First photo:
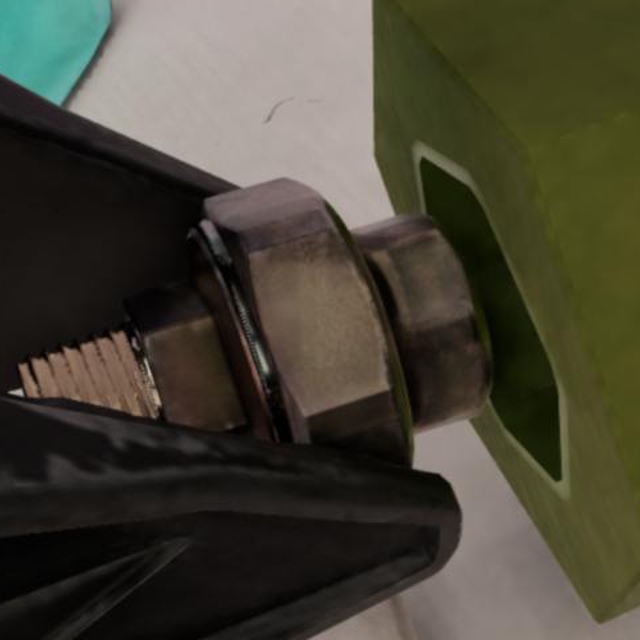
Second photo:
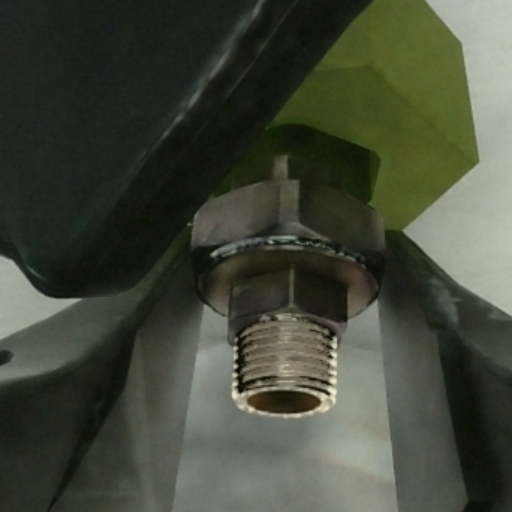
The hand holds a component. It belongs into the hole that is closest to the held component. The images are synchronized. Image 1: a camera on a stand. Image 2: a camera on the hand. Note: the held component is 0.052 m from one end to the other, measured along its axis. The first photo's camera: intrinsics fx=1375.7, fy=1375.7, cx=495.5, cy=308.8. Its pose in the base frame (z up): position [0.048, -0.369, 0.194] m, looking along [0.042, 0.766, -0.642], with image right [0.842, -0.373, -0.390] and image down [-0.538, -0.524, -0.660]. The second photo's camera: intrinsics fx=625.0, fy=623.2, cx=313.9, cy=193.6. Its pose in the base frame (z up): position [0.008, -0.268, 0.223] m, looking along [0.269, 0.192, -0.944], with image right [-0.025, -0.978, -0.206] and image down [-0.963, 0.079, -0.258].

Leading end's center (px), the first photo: [453, 308]
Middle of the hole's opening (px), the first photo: [488, 318]
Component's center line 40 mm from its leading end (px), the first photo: [139, 408]
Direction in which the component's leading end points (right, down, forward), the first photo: [0.91, -0.29, 0.30]
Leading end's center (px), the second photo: [290, 185]
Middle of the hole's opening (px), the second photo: [293, 178]
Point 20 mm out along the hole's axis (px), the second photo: [290, 252]
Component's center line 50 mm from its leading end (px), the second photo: [284, 394]
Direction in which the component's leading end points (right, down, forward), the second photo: [0.00, -0.80, 0.60]
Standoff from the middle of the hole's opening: 4.4 mm
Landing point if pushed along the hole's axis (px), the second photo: [291, 169]
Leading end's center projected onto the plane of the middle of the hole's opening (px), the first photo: [485, 296]
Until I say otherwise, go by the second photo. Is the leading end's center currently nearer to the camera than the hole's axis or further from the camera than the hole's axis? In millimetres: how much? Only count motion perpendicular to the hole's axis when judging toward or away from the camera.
Nearer, 4.0 mm
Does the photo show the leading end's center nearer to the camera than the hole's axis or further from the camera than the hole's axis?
Nearer
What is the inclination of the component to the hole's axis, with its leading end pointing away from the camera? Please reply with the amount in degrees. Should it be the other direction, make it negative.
6
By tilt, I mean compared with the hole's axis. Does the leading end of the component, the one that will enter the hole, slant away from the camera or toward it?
away
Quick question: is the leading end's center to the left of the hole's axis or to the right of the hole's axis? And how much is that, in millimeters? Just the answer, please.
Left, 0.5 mm
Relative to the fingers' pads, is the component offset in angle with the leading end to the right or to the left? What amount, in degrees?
0 degrees
